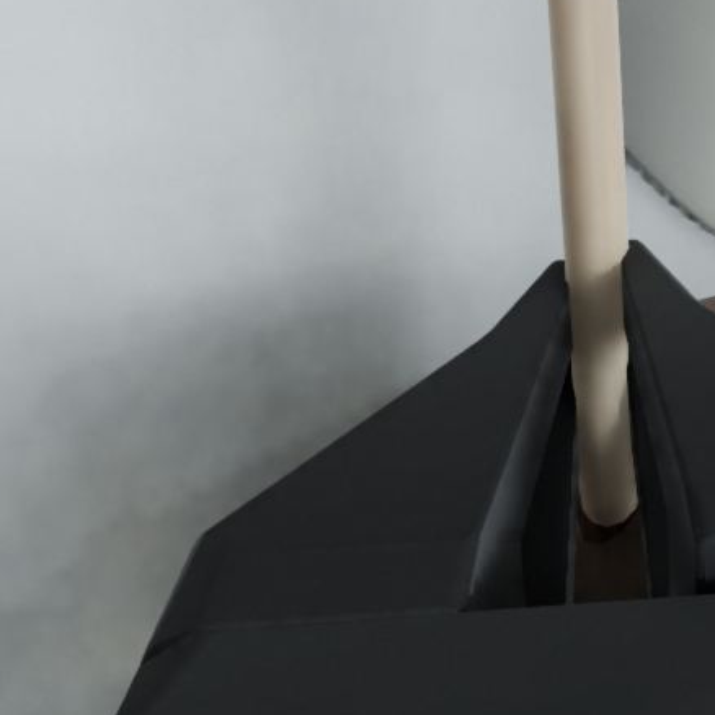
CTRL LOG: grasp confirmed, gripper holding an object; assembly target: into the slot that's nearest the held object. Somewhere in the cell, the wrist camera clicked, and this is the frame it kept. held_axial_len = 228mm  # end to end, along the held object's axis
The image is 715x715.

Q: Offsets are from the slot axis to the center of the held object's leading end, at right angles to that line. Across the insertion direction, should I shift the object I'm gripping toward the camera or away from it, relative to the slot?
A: I should shift it away from the camera.
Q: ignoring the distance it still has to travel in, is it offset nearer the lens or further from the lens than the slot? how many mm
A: nearer the lens, 5.2 mm
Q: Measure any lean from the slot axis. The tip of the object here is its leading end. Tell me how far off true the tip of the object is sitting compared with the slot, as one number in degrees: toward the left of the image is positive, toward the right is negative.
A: 11°
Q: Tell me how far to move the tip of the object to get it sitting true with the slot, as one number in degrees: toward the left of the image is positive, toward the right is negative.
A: -11°
